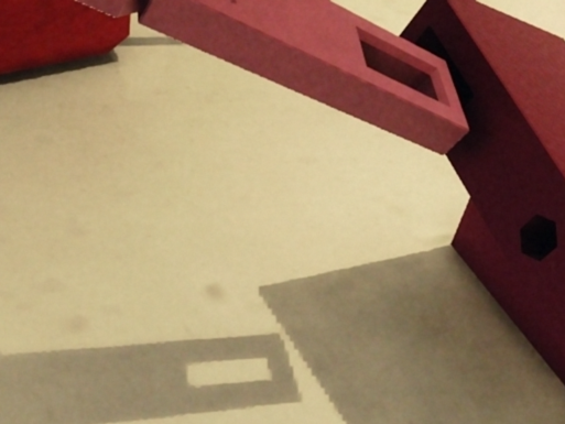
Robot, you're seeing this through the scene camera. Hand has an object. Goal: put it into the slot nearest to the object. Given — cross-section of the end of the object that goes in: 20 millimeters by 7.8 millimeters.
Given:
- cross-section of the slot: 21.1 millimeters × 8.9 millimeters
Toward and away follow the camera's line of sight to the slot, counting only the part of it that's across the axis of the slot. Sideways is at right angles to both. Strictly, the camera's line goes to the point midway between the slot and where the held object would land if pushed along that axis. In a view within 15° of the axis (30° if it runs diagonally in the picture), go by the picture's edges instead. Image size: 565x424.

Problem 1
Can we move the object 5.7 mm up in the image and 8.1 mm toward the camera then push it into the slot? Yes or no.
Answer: No. That move goes the wrong way. Swing the object's back end 8° down in the image and 11° toward the camera, pivoting on its leading end. Roll it 4° counterclockwise, as seen from its back end. Shift the object 5.7 mm up in the image and 8.1 mm away from the camera. Then push it straight in.

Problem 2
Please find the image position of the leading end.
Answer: (444, 107)

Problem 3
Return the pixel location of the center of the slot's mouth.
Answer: (437, 75)

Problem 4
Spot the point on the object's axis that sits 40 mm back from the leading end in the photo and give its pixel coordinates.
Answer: (275, 26)

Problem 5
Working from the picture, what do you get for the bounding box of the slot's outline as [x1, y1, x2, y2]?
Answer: [403, 24, 474, 127]

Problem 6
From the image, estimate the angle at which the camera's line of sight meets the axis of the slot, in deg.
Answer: 44°

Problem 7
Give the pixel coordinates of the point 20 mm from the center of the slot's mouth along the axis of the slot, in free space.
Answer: (368, 53)

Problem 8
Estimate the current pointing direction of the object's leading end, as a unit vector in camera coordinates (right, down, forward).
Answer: [0.80, 0.20, 0.56]

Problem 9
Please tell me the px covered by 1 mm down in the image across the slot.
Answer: 5.1

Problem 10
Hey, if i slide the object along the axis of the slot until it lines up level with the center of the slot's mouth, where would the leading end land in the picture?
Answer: (456, 111)
